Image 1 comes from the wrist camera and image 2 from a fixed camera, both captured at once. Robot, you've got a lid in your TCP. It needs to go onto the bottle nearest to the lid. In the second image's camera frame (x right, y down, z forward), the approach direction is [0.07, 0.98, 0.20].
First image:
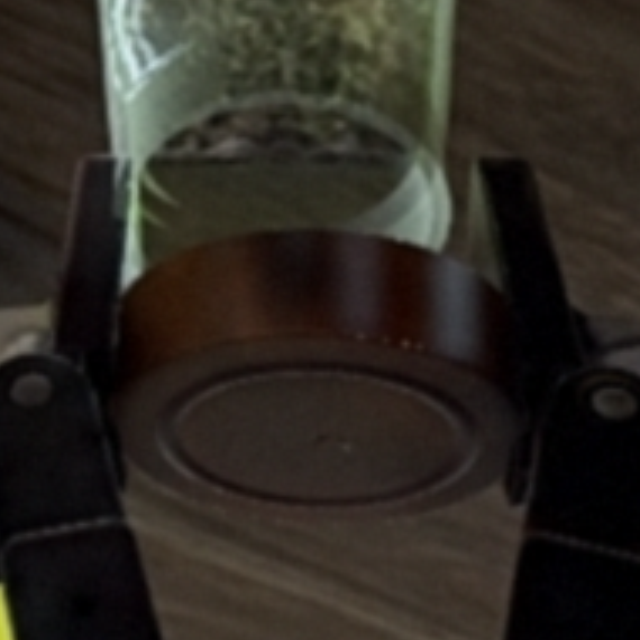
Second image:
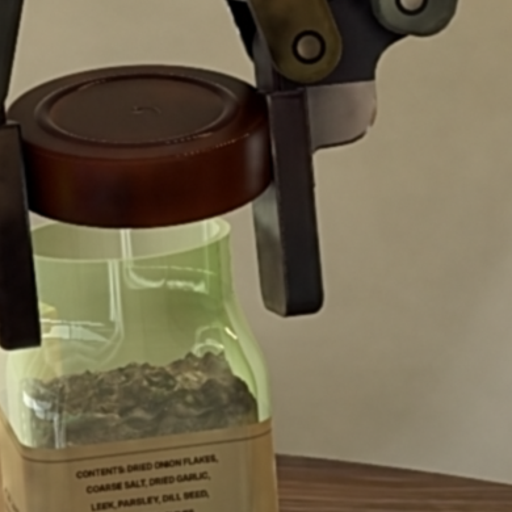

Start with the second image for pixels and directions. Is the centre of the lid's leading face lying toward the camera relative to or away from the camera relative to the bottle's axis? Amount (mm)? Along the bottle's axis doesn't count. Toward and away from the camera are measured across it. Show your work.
The second image: leading end at (140, 177), bottle at (118, 235)
The first image: leading end at (312, 338), bottle at (279, 216)
Let g be the gap along the axis, d the offset away from the second image's camera, and s the offset to the right in the second image
s ≈ 4.5 mm
In the second image it looks 9.5 mm out along the axis: 0.98 g + 0.22 d = 9.5
In the first image it looks 13.5 mm out along the axis: 0.72 g - 0.69 d + 0.12 s = 13.5
Solving: g = 11.3 mm, d = -7.0 mm
Answer: 7.0 mm toward
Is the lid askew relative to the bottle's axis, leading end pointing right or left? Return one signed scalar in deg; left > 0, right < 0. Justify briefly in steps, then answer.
Leading end at (140, 177)
10 mm back along its center line: (137, 121)
If it were straight, that would be at (135, 118)
The difference has a component of 1.1 px right
At about 5.97 px/mm, that's 1.1 / 5.97 = 0.2 mm
Its back end leans asin(0.2 / 10) = 1° that way, so its leading end points left
Answer: 1
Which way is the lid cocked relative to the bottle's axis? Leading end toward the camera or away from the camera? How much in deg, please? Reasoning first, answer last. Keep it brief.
If it were straight, the lid would be seen about 78° from end-on
It's seen about 68° from end-on
Its back end leans 78 - 68 = 10° toward the camera, so its leading end points away from the camera
Answer: 10° away
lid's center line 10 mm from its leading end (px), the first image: (314, 421)
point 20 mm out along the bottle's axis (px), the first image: (284, 354)
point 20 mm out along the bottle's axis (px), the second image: (109, 120)
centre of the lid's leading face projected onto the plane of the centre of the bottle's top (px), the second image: (145, 242)
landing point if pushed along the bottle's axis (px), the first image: (308, 262)
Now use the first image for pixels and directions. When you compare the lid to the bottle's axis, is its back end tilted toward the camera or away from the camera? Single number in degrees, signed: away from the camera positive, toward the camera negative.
10
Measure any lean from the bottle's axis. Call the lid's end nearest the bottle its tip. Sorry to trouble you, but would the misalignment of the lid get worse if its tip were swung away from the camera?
No
